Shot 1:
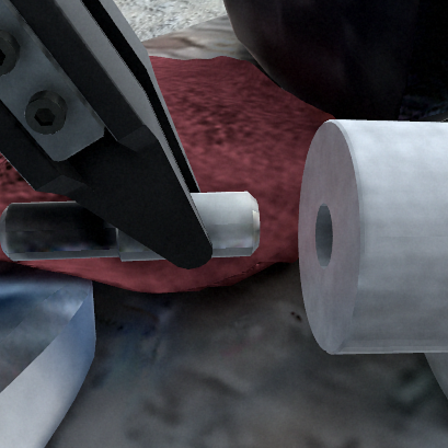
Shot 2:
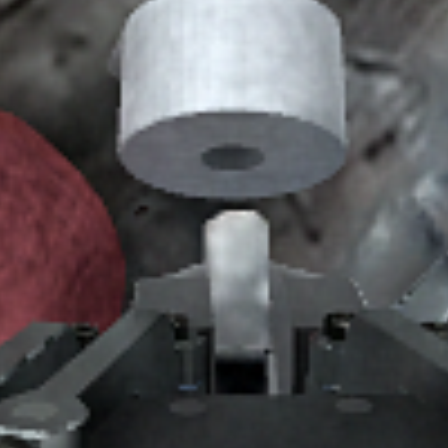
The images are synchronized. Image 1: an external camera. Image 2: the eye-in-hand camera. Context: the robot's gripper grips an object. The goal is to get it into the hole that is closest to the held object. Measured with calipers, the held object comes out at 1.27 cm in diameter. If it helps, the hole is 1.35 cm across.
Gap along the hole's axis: 14.5 mm

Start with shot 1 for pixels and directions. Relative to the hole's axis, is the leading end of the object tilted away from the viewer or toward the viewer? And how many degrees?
Toward, 0.6°
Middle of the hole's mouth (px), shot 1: (323, 235)
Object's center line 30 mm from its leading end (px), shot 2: (239, 368)
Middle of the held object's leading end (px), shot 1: (256, 223)
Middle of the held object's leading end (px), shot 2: (236, 217)
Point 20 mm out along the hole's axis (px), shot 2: (233, 249)
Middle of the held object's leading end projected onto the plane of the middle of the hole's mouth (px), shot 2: (235, 152)
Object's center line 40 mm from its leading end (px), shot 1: (52, 230)

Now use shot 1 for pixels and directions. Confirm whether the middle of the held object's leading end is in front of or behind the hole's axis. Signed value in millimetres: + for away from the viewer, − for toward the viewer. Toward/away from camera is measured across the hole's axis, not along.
-2.3
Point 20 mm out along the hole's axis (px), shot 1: (227, 235)
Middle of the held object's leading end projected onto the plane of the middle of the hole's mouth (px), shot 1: (326, 223)
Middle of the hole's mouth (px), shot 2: (232, 158)

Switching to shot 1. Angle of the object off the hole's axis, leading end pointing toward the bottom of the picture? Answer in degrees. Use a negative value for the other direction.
-2.4

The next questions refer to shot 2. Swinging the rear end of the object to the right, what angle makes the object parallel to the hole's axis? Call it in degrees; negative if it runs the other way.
-0.7
